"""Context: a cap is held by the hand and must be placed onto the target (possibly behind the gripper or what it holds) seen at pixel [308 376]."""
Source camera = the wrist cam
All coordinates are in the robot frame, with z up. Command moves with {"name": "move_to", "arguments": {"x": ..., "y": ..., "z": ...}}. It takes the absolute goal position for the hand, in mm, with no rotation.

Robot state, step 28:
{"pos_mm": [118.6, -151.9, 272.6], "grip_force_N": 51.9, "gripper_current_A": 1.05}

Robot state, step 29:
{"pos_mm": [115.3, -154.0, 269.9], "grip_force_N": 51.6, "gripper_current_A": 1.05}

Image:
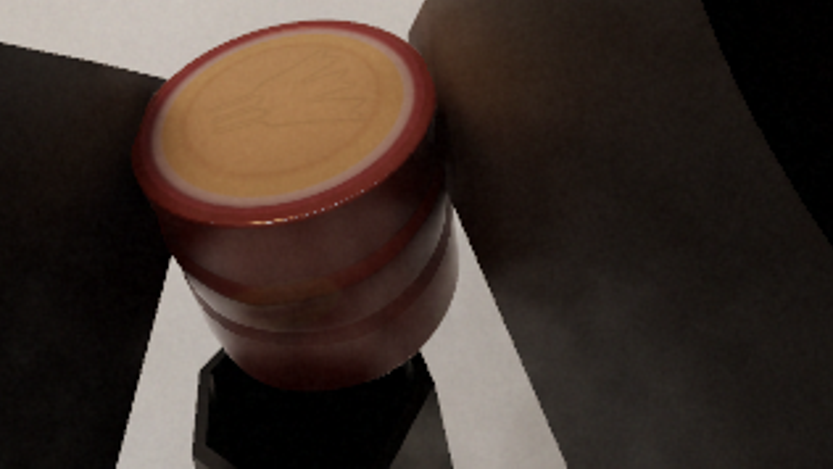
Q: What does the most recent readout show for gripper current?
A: 1.05 A
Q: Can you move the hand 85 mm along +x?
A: {"name": "move_to", "arguments": {"x": 200.3, "y": -154.0, "z": 269.9}}
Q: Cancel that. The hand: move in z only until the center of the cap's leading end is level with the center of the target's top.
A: {"name": "move_to", "arguments": {"x": 115.3, "y": -154.0, "z": 261.9}}
